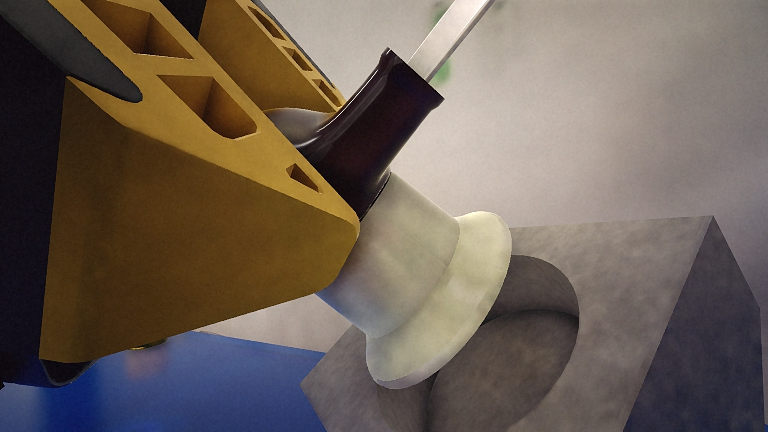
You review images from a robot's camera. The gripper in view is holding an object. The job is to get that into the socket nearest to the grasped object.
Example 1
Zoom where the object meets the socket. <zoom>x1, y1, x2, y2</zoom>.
<zoom>260, 32, 660, 432</zoom>
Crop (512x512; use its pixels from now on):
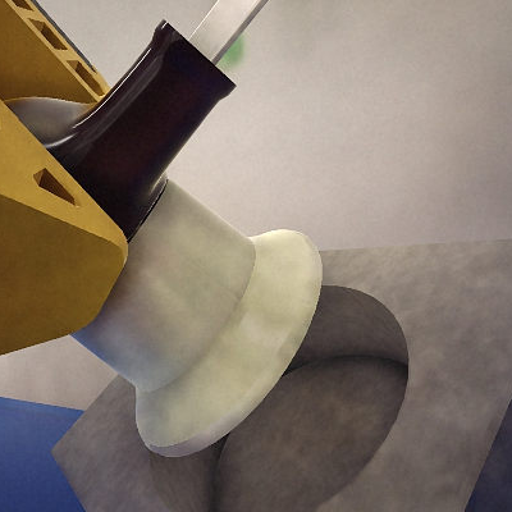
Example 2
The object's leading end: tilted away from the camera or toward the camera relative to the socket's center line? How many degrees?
4 degrees toward
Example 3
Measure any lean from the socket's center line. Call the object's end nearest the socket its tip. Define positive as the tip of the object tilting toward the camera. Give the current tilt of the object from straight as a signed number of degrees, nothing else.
4
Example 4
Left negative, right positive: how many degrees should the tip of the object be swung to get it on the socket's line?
-12°
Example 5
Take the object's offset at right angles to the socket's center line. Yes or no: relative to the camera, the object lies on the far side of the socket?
Yes
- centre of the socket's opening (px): (260,383)
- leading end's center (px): (223,334)
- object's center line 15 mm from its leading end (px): (164,288)
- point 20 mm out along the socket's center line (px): (192,302)
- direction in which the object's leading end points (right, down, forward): [0.77, 0.62, 0.17]
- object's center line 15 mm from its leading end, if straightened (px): (177,278)
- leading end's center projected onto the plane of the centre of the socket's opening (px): (242,357)
